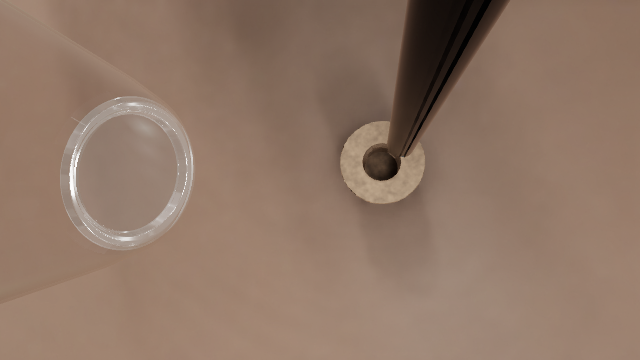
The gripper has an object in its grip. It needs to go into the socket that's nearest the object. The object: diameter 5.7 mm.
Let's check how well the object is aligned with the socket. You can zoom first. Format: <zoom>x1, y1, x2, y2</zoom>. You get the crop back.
<zoom>340, 90, 460, 210</zoom>
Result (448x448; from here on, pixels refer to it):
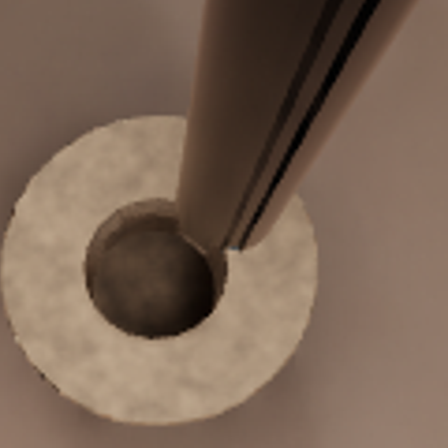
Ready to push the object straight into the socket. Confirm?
No. Shift the object 3.8 mm left. Then slide it straight in.
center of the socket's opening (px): (155, 268)
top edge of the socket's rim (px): (154, 198)
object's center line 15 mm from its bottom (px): (251, 138)
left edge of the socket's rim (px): (83, 270)
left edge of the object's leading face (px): (175, 206)
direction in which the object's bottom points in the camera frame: [0.19, 0.08, 0.98]
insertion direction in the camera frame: [0.19, 0.07, 0.98]
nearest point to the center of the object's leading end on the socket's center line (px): (158, 219)
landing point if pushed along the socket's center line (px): (205, 258)
